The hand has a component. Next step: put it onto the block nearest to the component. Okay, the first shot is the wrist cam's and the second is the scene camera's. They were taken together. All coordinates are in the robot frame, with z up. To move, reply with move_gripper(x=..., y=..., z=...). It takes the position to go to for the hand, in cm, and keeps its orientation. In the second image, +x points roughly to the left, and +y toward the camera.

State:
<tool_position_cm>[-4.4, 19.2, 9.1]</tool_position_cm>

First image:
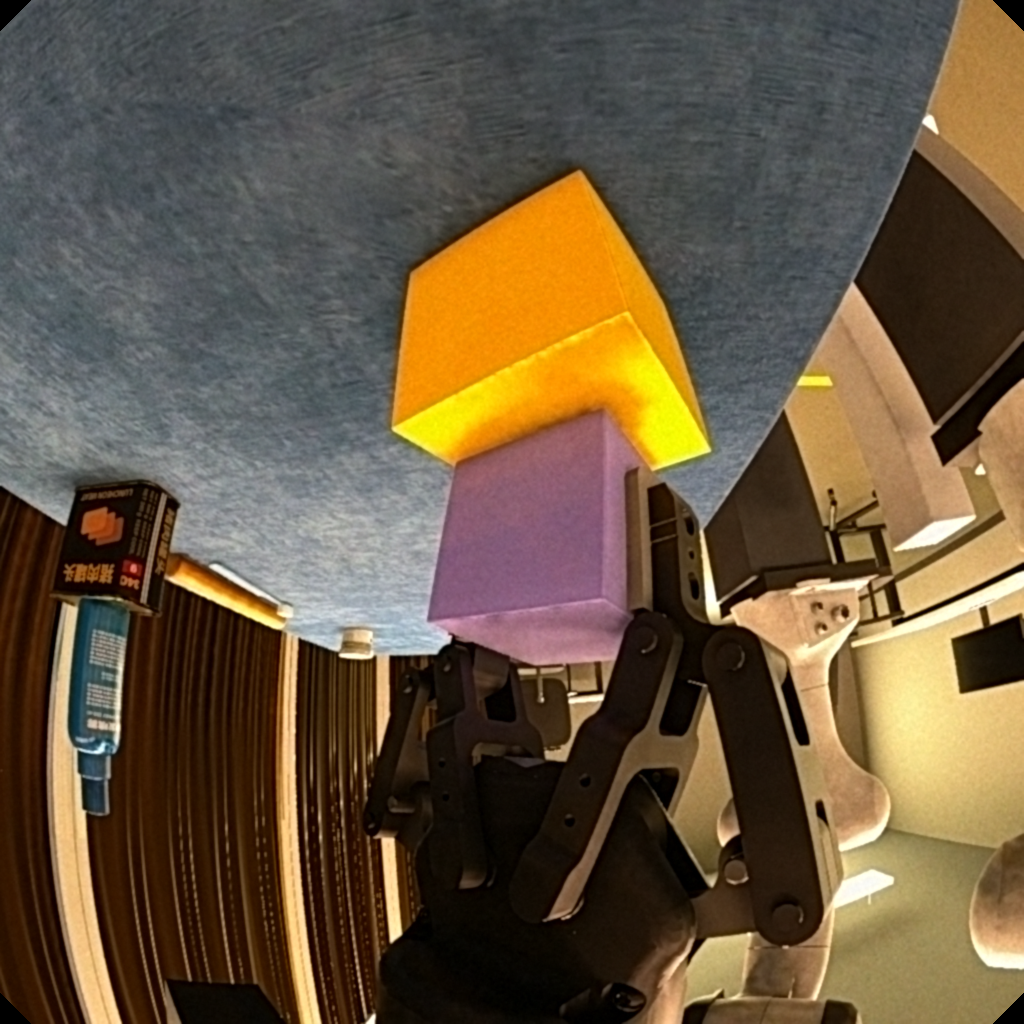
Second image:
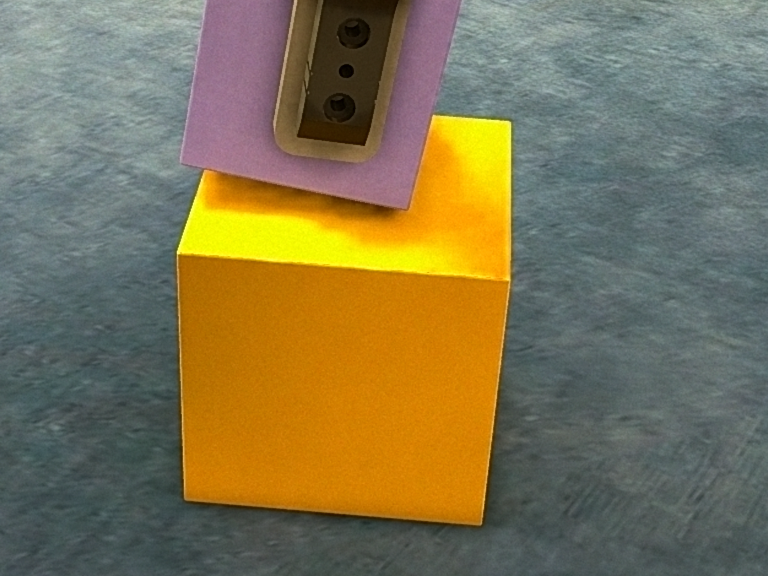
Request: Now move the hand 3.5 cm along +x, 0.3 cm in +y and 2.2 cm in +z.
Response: move_gripper(x=-0.9, y=19.5, z=11.3)

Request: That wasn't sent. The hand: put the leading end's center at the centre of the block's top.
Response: move_gripper(x=-5.7, y=19.9, z=8.5)
